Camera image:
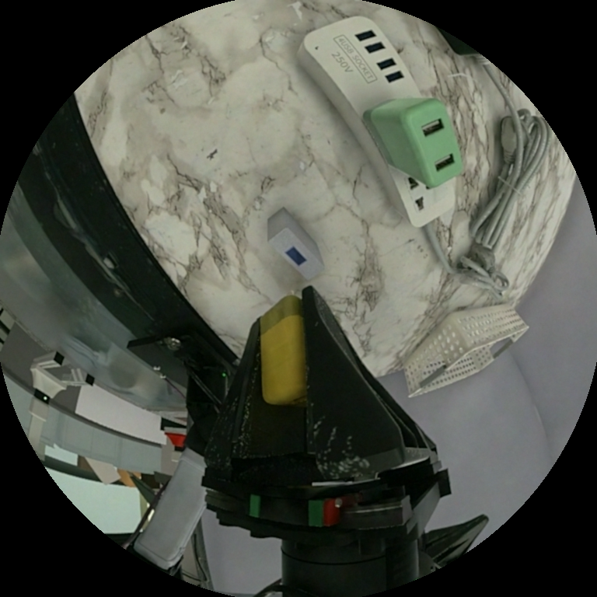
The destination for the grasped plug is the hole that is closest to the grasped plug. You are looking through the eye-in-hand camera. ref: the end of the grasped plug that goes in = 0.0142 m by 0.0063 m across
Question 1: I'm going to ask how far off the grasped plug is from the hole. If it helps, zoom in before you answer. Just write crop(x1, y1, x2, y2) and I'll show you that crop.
crop(230, 210, 380, 360)
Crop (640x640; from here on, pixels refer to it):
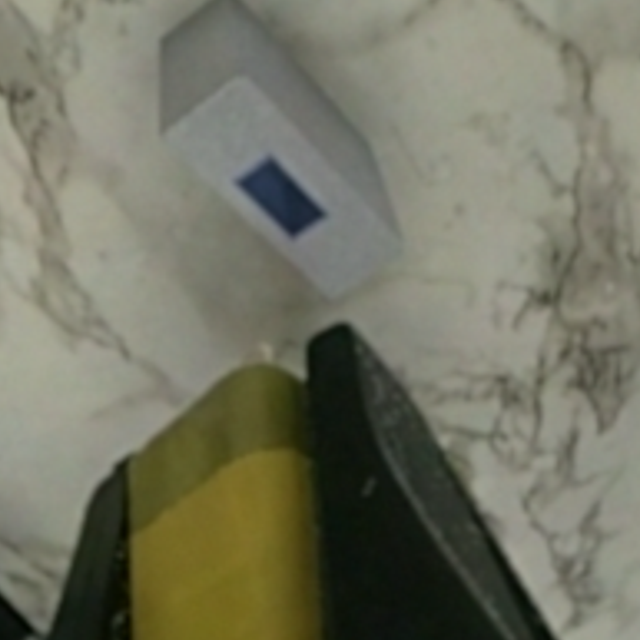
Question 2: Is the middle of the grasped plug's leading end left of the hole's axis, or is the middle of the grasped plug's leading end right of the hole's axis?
left
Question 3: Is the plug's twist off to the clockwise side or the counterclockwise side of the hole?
counterclockwise
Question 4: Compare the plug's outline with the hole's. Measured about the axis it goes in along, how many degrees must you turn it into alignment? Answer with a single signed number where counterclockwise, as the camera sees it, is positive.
-10 degrees
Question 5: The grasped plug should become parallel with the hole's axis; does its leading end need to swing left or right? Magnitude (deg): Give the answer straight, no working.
0 deg
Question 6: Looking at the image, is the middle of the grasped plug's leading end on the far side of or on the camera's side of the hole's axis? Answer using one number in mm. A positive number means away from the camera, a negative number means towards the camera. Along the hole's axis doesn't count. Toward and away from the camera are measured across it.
+3
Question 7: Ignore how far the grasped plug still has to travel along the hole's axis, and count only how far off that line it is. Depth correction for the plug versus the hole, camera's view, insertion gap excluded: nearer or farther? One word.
nearer
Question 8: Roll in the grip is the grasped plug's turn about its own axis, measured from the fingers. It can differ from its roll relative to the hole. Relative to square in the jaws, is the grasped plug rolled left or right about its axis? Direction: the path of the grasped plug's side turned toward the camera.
left
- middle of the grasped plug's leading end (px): (289, 369)
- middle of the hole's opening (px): (282, 199)
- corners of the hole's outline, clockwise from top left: (235, 183), (271, 157), (327, 214), (292, 238)
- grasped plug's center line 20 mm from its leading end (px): (308, 486)
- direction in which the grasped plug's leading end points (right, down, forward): [-0.12, -0.74, 0.66]
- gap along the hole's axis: 36 mm
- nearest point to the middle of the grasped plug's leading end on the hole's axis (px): (311, 349)
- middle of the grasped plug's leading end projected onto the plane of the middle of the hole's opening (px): (264, 217)
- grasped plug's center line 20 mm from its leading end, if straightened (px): (308, 484)
